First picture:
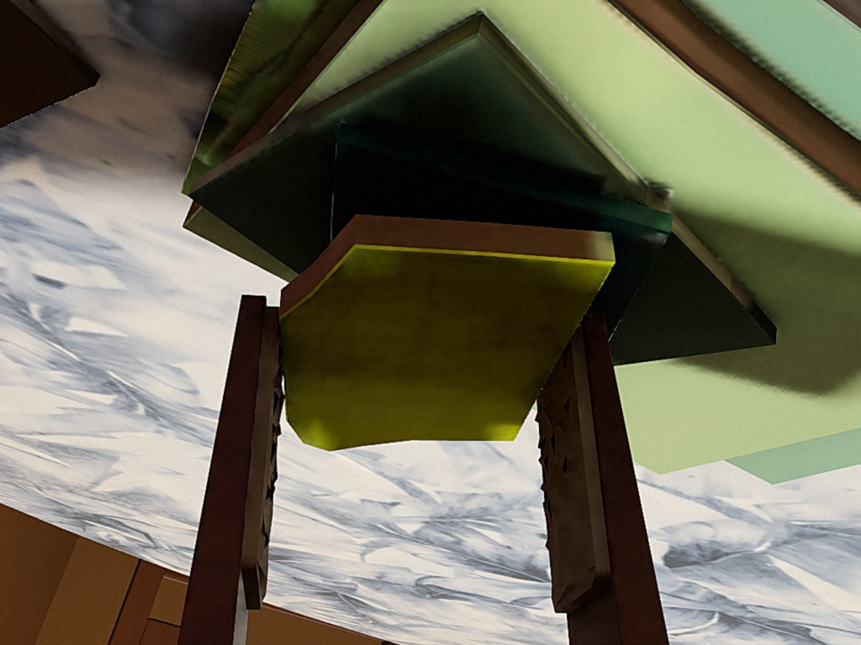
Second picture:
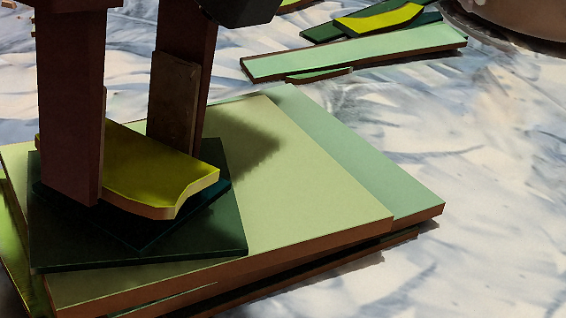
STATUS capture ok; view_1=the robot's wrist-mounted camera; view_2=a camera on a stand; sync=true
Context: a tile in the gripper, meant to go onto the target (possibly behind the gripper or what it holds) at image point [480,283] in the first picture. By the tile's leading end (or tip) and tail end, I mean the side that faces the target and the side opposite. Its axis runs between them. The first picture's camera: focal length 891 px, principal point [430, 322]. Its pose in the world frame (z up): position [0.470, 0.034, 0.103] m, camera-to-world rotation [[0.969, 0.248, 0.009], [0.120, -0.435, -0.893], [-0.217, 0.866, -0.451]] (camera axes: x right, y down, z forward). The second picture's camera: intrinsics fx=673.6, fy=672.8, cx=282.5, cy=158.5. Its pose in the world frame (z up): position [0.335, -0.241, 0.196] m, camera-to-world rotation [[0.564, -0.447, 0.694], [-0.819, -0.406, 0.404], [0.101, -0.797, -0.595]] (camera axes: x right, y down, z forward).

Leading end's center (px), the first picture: [417, 347]
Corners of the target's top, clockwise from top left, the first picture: [331, 140], [695, 234], [584, 385], [325, 318]
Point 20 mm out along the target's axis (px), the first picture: [455, 393]
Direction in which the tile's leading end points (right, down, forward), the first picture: [-0.02, -0.87, 0.50]
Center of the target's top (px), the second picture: [134, 183]
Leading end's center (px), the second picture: [125, 170]
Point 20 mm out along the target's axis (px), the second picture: [132, 140]
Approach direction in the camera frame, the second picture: [-0.10, 0.80, 0.60]
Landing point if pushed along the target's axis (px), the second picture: [126, 196]
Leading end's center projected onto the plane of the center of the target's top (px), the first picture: [433, 282]

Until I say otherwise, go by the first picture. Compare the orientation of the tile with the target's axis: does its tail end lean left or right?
Right

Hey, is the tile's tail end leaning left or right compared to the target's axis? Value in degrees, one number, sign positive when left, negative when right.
-13

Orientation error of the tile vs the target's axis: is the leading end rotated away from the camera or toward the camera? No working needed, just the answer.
Away

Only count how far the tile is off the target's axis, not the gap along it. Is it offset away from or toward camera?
Away

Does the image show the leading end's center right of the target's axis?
No

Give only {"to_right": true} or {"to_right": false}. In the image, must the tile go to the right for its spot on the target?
{"to_right": true}

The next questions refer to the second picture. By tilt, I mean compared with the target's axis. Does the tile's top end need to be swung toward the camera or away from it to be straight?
The top end needs to be swung toward the camera.

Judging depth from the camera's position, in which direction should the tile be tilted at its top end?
Toward the camera's position
